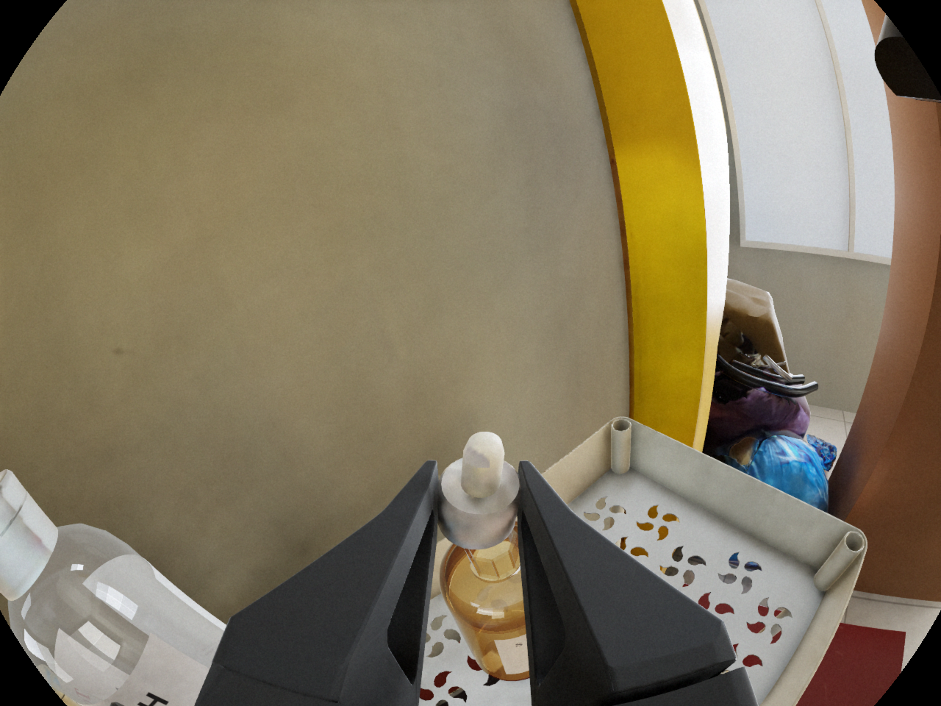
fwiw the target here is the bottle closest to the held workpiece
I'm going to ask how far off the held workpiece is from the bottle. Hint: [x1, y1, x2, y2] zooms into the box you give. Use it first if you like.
[410, 410, 620, 620]
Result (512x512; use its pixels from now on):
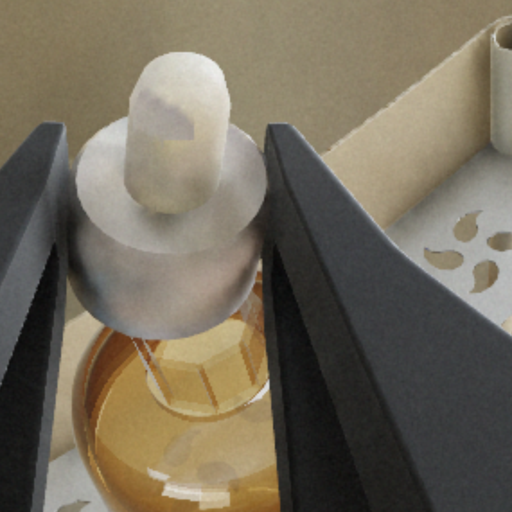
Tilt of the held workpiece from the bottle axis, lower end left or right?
left
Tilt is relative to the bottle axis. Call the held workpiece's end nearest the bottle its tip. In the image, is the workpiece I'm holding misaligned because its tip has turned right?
No
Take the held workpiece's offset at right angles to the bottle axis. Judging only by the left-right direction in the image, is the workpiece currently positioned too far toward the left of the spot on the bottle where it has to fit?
Yes
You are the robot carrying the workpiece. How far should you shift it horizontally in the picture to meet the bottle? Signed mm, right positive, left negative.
+1.5 mm
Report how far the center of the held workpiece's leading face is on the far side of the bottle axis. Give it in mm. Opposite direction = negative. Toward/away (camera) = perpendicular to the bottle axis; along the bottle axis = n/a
-3.8
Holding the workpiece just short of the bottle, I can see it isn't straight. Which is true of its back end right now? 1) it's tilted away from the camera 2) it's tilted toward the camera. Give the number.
2
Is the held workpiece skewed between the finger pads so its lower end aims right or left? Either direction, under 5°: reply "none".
none
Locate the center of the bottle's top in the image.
(194, 315)
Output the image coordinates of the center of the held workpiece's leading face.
(162, 258)
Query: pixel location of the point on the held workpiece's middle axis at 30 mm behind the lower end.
(161, 100)
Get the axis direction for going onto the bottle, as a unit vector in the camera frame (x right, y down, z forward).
[0.22, 0.88, 0.42]
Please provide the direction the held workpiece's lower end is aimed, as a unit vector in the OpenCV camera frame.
[0.01, 0.86, 0.52]
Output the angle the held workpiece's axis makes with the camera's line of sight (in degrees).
34°
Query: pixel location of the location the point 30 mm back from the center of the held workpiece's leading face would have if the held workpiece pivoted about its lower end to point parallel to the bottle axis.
(102, 87)
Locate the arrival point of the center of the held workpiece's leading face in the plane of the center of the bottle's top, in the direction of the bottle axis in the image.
(191, 337)
